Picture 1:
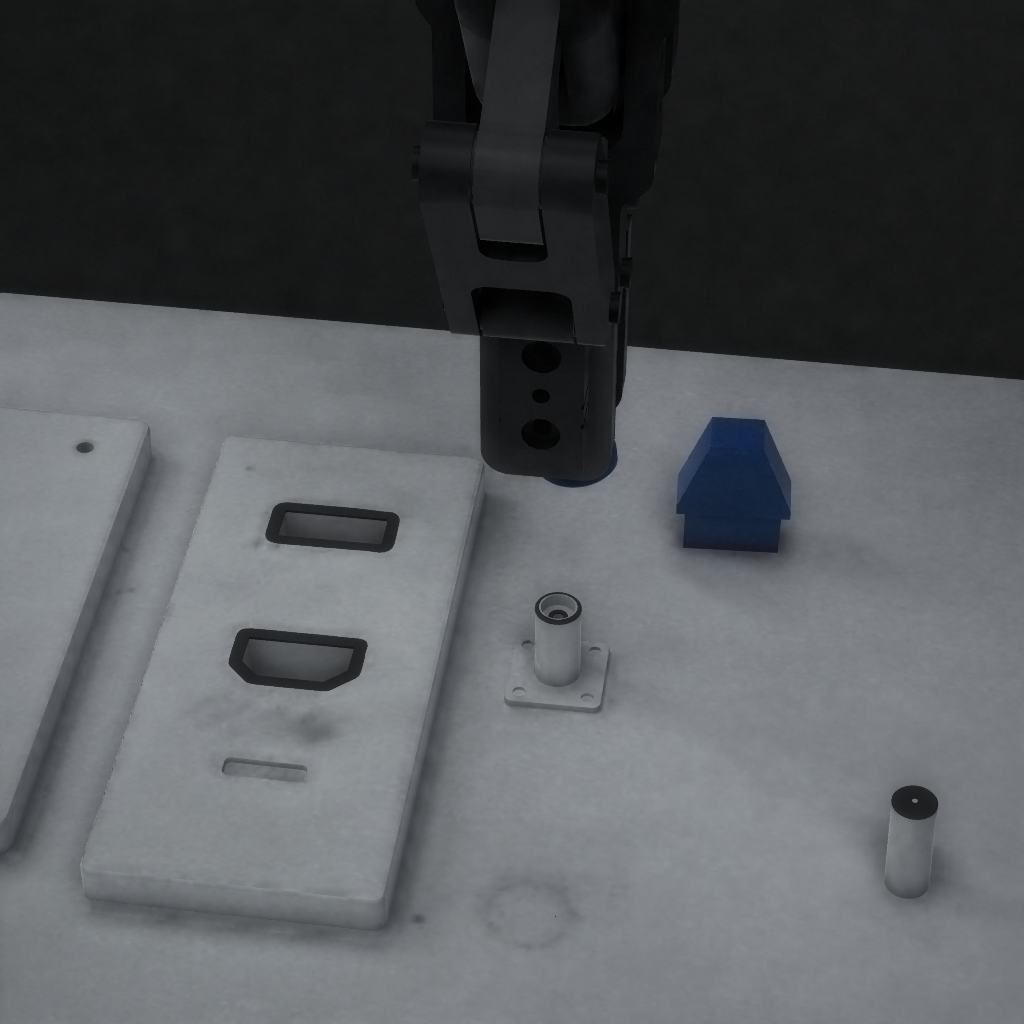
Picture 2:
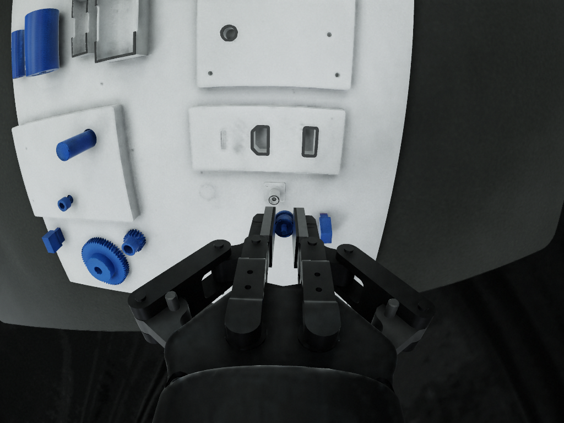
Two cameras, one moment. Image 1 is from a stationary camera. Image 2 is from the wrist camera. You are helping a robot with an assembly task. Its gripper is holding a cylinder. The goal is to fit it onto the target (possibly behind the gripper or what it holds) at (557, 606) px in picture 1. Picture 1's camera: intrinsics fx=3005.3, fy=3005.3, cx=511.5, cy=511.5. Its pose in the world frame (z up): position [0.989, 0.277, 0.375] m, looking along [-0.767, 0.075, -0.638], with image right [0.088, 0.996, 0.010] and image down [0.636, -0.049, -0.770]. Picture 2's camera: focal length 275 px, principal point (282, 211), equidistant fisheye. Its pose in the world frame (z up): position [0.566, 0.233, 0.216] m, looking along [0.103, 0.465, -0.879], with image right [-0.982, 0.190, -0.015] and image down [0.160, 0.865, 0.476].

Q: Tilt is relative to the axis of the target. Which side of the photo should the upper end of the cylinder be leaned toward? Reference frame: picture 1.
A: The right.
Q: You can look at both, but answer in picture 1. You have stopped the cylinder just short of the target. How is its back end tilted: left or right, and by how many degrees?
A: Left, 7.7°
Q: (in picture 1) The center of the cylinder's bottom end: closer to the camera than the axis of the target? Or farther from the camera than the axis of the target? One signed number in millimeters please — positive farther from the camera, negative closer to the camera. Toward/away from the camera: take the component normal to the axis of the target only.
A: 8.1
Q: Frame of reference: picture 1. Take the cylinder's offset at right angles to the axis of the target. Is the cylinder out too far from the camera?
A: Yes
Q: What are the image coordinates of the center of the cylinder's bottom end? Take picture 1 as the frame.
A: (577, 463)
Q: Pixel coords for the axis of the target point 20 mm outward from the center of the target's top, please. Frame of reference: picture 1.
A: (560, 519)
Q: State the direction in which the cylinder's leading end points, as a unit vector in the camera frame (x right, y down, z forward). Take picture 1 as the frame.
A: [0.12, 0.77, 0.62]
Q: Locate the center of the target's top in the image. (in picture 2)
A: (274, 200)
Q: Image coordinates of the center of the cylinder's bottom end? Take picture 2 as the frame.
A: (284, 219)
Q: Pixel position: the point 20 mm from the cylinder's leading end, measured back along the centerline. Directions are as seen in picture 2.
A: (284, 231)
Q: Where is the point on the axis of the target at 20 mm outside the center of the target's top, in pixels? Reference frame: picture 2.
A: (272, 212)
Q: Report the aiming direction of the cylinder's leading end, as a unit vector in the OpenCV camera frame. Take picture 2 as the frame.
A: [0.01, -0.35, 0.94]
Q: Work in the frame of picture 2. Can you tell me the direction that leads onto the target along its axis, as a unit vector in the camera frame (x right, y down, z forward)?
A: [0.02, -0.48, 0.88]
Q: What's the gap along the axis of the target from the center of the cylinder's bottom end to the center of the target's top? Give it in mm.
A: 25.9 mm
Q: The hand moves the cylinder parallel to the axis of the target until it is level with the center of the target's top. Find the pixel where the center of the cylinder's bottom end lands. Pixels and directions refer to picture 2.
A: (284, 202)
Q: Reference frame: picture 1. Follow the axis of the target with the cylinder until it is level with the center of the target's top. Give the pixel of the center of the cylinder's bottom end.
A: (573, 576)
